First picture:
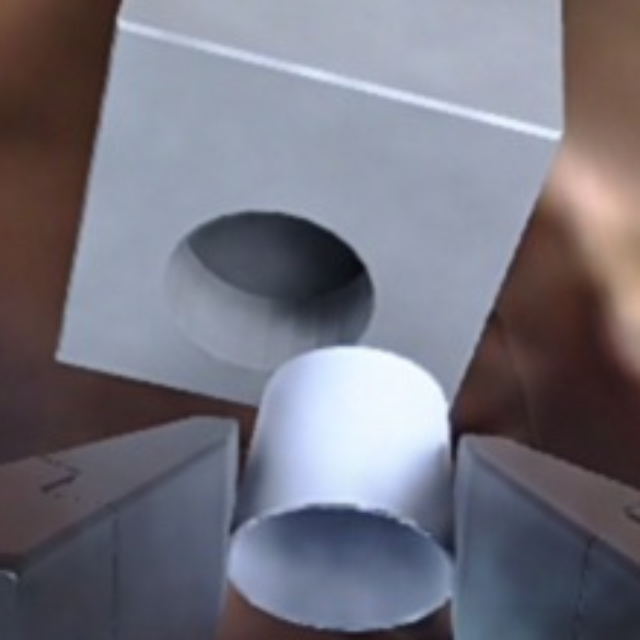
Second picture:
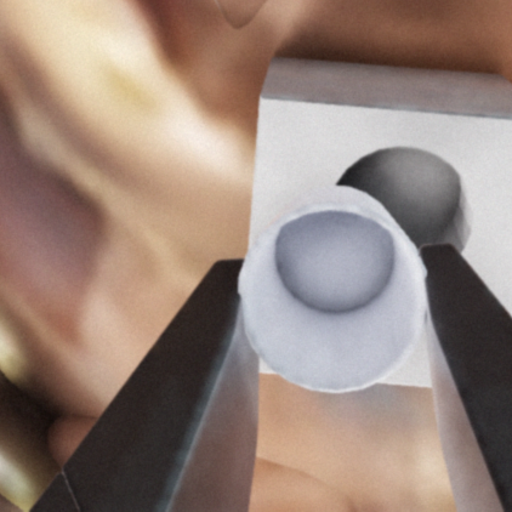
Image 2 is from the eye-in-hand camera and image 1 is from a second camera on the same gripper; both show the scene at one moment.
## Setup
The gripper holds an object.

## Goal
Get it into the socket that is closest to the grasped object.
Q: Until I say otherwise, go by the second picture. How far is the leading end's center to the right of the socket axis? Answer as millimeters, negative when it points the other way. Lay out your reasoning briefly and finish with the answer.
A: Leading end at (334, 250), socket at (400, 216)
Gap along the axis ≈ 13.3 mm
Pushed straight in, it lands at (333, 214)
Its miss has a component of 66.3 px to the left
Scale that way ≈ 6.65 px/mm
Offset = 66.3 / 6.65 = 10.0 mm
Answer: -10.0
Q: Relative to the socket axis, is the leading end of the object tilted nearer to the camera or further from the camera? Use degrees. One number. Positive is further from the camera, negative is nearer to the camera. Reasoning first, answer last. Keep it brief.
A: Leading end at (334, 250)
10 mm back along its center line: (333, 272)
If it were straight, that would be at (335, 283)
The difference has a component of 10.4 px nearer to the camera
At about 7.61 px/mm, that's 10.4 / 7.61 = 1.4 mm
Its rear end leans asin(1.4 / 10) = 8° that way, so its leading end points further from the camera
Answer: +8
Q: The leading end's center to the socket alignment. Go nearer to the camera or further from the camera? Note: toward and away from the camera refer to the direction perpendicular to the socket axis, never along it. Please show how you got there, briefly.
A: The second picture: leading end at (334, 250), socket at (400, 216)
The first picture: leading end at (355, 402), socket at (268, 294)
Let g be the gap along the axis, d the offset away from the second picture's camera, and s the offset to the right in the second picture
s ≈ -10.0 mm
In the second picture it looks 2.4 mm out along the axis: 0.37 g + 0.92 d + 0.09 s = 2.4
In the first picture it looks 9.1 mm out along the axis: 0.66 g - 0.74 d + 0.1 s = 9.1
Solving: g = 13.3 mm, d = -1.8 mm
Answer: Further
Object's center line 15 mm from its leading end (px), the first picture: (344, 529)
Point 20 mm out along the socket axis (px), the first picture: (246, 432)
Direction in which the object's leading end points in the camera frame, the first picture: [0.06, -0.79, 0.61]
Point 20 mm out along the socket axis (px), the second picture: (414, 274)
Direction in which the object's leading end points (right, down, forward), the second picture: [0.04, -0.04, 1.00]
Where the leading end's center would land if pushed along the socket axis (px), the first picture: (365, 312)
